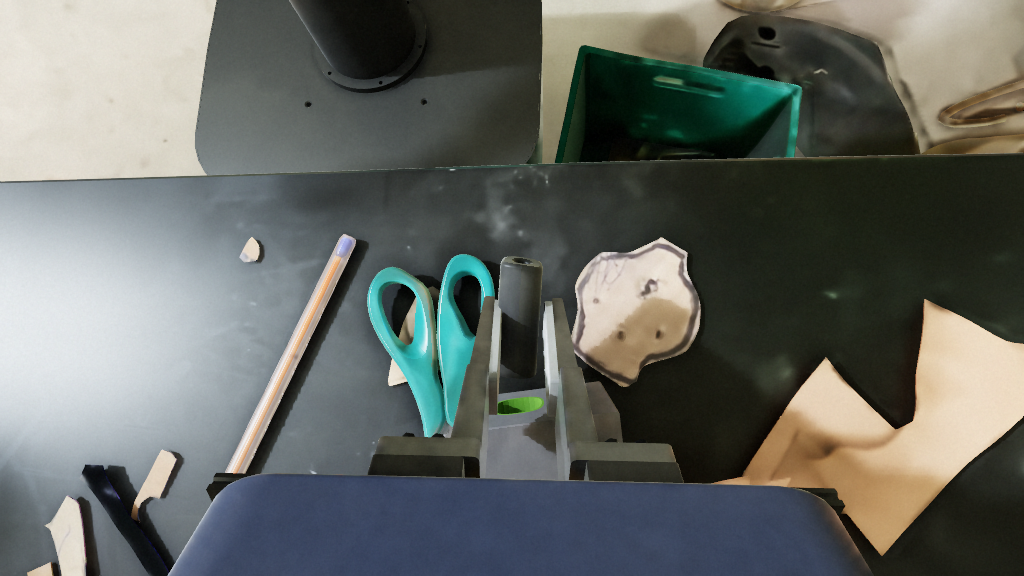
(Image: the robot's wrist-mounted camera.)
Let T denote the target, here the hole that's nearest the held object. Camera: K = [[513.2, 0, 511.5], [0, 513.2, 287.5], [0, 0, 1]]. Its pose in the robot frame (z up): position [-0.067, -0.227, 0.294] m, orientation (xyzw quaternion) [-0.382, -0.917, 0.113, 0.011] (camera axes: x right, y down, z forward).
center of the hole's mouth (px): (518, 405)
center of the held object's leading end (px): (514, 369)
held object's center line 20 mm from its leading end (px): (518, 327)
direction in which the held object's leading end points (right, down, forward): [-0.07, 0.94, 0.33]
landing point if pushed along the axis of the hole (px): (518, 401)
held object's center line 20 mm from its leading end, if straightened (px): (508, 324)
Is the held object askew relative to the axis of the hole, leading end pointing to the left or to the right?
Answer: left
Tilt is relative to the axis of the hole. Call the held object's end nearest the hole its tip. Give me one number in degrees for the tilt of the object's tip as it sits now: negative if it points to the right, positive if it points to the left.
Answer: +11°
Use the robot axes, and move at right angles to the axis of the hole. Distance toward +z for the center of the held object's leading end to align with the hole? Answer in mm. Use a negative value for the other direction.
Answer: 5.3
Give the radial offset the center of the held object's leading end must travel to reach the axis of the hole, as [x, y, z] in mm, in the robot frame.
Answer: [1.3, 1.2, 5.3]
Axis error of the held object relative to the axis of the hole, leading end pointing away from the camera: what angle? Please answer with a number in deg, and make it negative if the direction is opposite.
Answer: 14
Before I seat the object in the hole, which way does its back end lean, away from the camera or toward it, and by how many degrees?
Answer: Toward the camera, by 14 degrees.
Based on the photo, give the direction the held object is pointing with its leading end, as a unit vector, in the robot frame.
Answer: [0.67, 0.53, -0.52]
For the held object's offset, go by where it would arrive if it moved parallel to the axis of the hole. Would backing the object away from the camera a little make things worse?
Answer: Yes
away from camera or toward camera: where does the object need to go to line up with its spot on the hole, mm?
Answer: toward camera, 5.6 mm
